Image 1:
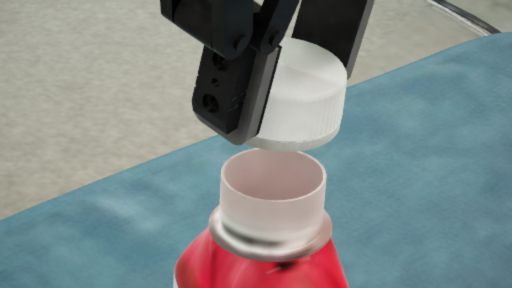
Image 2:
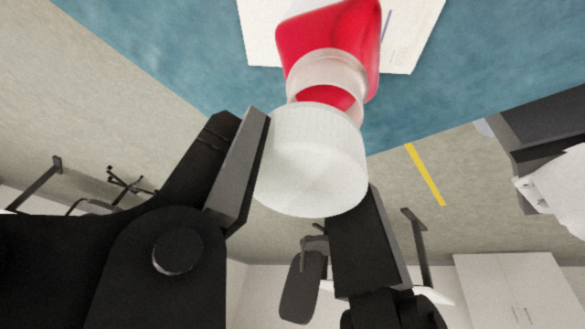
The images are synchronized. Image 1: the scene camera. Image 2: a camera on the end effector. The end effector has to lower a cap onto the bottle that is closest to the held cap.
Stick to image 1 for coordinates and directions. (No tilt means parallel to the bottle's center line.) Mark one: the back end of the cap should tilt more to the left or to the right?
left
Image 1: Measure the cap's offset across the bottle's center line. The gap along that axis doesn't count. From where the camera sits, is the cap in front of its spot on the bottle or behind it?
behind
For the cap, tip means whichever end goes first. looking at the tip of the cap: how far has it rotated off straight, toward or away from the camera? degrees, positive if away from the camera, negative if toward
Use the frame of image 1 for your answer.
+2°
